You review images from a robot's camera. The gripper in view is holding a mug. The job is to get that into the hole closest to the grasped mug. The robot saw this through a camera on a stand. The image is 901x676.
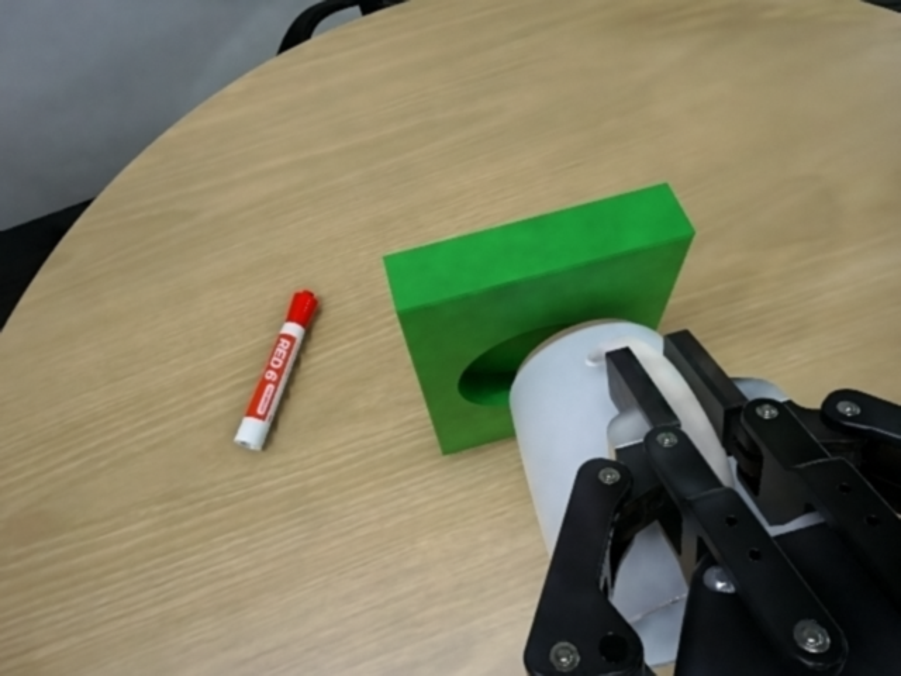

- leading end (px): (583, 369)
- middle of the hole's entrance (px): (535, 368)
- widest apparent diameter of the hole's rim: 163 px
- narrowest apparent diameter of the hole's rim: 67 px
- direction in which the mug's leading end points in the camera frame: [-0.22, -0.72, 0.66]
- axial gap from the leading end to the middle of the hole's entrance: 13 mm
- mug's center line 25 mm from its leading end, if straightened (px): (601, 415)
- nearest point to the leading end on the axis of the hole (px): (543, 391)
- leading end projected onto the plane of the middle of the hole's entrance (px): (573, 346)
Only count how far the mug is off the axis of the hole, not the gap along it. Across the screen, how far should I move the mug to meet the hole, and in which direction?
22 mm to the left
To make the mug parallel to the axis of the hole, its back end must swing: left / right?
left
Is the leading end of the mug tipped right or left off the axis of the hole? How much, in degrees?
2 deg left
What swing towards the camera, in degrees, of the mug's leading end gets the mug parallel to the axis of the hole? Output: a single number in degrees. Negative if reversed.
12
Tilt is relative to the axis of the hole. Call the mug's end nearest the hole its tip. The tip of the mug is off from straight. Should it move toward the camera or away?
toward
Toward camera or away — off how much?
9 mm toward the camera.
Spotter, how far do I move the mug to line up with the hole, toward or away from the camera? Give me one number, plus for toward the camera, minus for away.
-9 mm
